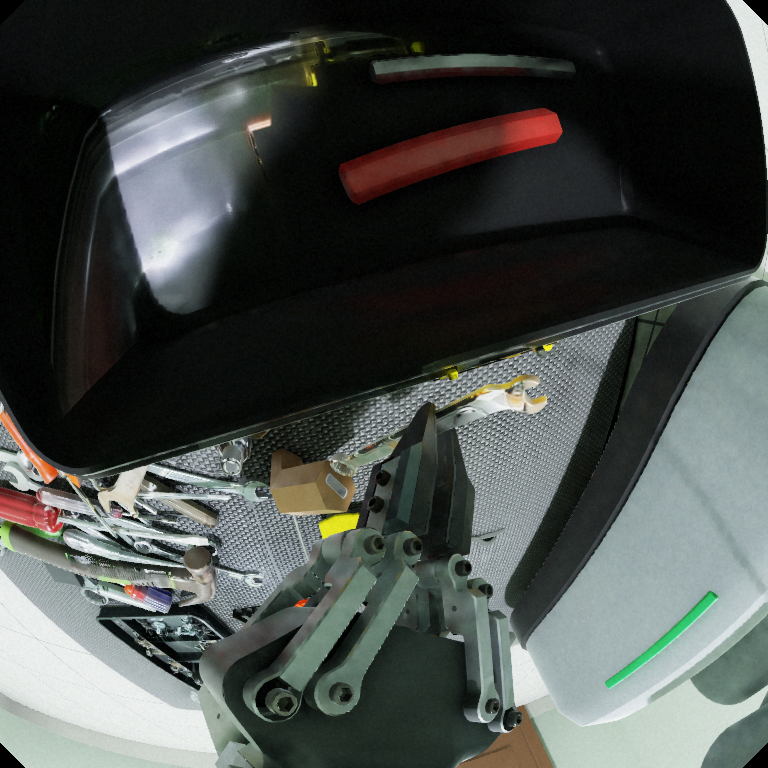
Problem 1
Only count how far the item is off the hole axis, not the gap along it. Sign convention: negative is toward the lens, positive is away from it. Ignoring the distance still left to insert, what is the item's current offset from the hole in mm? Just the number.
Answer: -3.4
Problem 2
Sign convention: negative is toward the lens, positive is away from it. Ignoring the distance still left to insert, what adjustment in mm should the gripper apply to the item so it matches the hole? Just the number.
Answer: 3.4
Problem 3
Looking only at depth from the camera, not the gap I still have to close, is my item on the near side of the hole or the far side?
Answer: It's on the near side.
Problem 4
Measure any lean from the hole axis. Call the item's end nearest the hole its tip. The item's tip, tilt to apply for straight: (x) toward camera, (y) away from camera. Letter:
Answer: x
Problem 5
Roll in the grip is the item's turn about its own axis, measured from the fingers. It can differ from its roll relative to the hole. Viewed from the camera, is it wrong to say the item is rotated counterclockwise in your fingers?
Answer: Yes
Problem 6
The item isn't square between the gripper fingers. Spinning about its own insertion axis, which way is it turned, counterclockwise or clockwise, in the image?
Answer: clockwise
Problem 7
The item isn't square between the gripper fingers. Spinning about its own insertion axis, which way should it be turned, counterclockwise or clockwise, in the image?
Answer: counterclockwise
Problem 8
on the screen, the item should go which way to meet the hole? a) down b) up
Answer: a
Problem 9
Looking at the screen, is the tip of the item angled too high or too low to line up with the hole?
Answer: Too low
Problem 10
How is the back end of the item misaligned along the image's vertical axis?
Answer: Tilted up
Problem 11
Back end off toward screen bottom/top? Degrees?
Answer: Toward screen top, 5°
